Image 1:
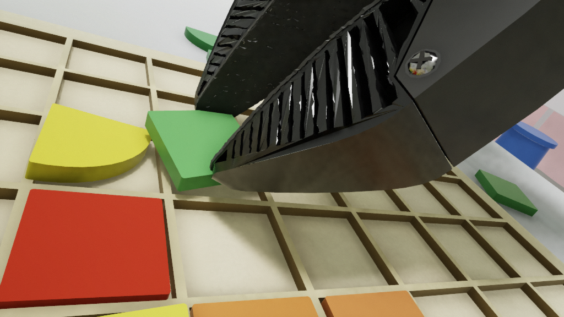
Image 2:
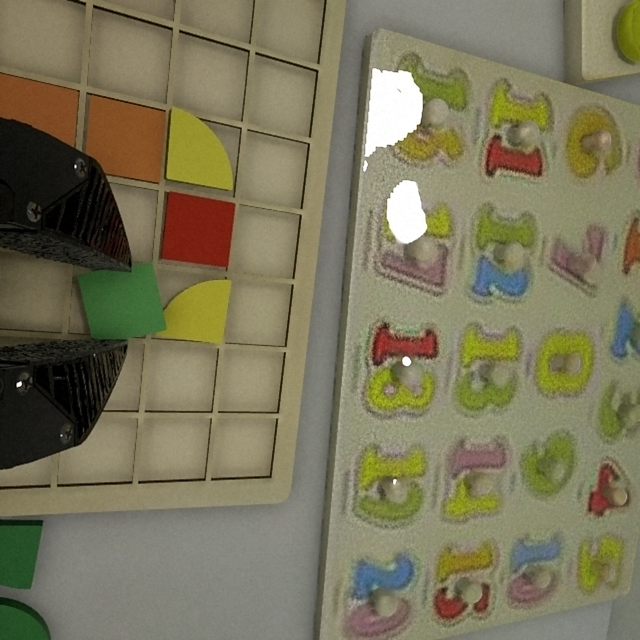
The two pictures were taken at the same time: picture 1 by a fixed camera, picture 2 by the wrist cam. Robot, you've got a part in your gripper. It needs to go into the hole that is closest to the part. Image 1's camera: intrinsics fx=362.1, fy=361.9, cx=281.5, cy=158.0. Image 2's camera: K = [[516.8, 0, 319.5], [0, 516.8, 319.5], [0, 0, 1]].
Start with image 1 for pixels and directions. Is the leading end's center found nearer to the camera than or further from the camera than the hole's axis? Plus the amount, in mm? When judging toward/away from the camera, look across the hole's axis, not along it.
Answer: 1.3 mm nearer
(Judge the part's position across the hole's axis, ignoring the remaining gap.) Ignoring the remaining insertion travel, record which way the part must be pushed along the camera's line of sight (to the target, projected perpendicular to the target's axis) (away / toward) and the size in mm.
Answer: Away, 1.3 mm
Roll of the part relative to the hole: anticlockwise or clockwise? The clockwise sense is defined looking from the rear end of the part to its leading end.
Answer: Anticlockwise
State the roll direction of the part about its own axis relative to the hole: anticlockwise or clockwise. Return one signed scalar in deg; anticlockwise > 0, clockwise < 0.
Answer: 17
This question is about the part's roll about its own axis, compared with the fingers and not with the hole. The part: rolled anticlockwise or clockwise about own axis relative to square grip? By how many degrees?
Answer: 15° anticlockwise
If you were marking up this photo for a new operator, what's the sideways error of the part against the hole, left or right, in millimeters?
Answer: Left, 4.0 mm
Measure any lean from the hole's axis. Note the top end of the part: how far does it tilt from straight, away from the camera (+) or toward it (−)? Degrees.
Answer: -7°
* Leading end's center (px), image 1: (204,151)
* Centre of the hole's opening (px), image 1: (213,166)
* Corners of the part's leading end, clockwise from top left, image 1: (144,124), (224,121), (262,177), (178,191)
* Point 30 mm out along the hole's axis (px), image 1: (246,77)
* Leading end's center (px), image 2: (122,303)
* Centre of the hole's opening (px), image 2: (110,300)
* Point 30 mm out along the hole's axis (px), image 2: (111,309)
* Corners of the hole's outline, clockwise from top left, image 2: (73,259), (152,267), (145,339), (67,334)
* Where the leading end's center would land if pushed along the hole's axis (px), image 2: (122,301)
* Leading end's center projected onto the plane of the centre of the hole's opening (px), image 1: (199,164)
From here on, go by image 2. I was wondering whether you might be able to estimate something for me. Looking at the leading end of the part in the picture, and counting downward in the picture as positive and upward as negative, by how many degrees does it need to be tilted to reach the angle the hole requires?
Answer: -7°
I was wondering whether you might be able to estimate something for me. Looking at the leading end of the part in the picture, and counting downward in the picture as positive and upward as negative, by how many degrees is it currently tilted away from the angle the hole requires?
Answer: +7°
